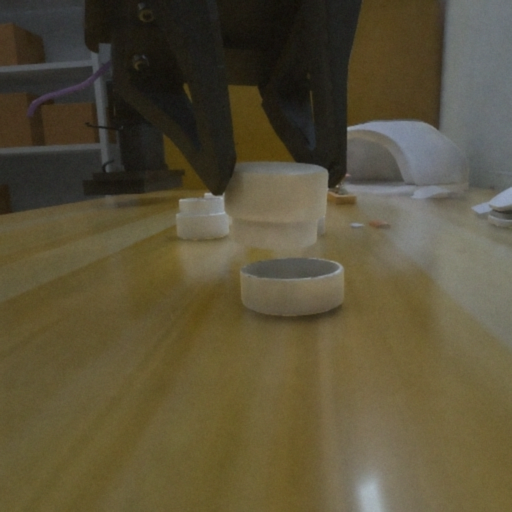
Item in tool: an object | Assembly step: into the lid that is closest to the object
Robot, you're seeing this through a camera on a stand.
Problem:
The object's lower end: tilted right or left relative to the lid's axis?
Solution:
Left
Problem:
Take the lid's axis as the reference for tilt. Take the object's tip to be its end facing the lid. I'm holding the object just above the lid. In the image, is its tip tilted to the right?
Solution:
No
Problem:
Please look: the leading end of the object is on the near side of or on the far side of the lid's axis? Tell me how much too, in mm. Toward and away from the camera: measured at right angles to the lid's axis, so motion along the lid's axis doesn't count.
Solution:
8.4 mm to the far side
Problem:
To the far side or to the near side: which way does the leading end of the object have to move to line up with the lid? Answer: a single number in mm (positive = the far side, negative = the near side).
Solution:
-8.4
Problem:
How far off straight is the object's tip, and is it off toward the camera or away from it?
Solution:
5.7°, away from the camera
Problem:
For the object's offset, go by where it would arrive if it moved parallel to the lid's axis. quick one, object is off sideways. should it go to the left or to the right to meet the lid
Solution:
to the right
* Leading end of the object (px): [273, 238]
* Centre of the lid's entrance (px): [291, 267]
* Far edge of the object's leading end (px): [274, 228]
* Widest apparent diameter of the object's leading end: 85 px
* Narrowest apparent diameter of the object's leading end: 21 px
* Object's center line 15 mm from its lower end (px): [275, 194]
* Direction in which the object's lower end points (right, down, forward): [-0.02, 0.96, 0.29]
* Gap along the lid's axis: 8.7 mm
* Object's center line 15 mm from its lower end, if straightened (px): [272, 193]
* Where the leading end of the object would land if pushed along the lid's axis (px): [274, 262]
